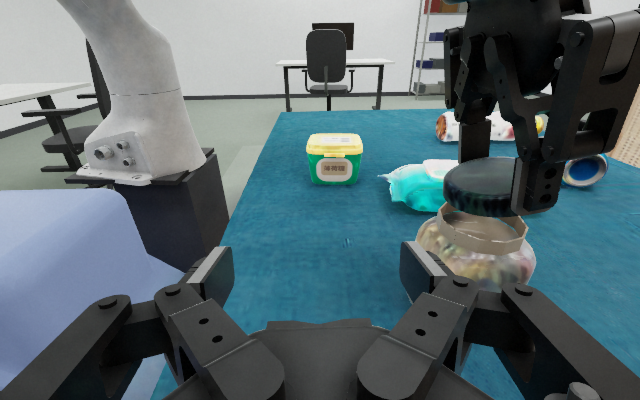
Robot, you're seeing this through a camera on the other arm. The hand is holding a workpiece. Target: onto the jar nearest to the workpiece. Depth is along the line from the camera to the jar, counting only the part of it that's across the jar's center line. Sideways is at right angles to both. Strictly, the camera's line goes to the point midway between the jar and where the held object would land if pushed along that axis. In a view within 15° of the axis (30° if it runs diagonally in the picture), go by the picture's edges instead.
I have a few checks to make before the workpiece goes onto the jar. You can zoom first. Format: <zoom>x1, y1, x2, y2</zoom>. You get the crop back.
<zoom>390, 90, 600, 300</zoom>
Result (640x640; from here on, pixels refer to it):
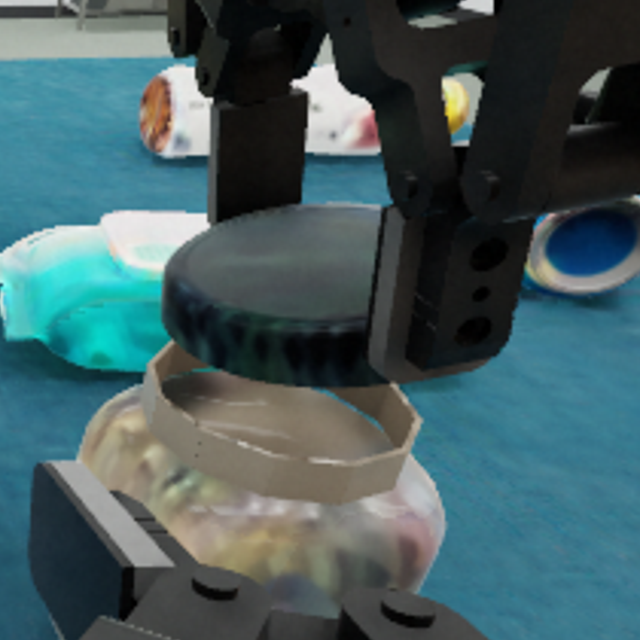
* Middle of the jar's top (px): [278, 390]
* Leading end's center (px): [309, 311]
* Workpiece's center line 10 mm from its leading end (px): [313, 275]
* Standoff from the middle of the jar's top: 19.6 mm
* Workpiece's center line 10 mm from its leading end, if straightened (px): [321, 274]
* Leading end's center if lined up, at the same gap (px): [299, 321]
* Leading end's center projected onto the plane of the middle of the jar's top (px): [288, 378]
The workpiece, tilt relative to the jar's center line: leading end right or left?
Right
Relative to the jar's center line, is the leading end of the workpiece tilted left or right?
Right
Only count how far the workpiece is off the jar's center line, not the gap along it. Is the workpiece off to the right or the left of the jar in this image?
The right
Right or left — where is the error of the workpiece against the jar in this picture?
Right
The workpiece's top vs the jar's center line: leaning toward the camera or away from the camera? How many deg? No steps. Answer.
6.5 degrees toward
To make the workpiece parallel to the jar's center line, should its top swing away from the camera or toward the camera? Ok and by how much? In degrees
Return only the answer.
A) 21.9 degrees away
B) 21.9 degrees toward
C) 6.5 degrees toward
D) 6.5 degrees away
D
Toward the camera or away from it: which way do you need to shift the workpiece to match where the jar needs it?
Toward
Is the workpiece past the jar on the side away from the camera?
Yes
